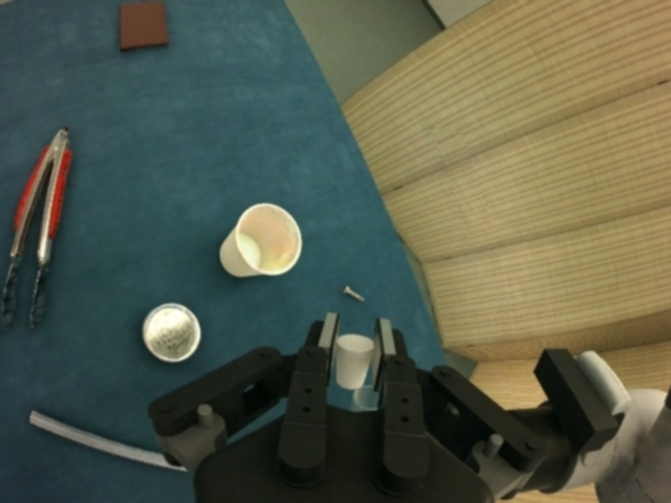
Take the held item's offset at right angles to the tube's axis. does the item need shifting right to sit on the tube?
yes
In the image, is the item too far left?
Yes
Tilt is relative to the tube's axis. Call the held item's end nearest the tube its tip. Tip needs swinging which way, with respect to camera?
Away from the camera.
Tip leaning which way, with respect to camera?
Toward the camera.
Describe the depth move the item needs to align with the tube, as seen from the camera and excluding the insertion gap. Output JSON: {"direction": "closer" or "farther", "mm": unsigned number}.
{"direction": "farther", "mm": 7.5}
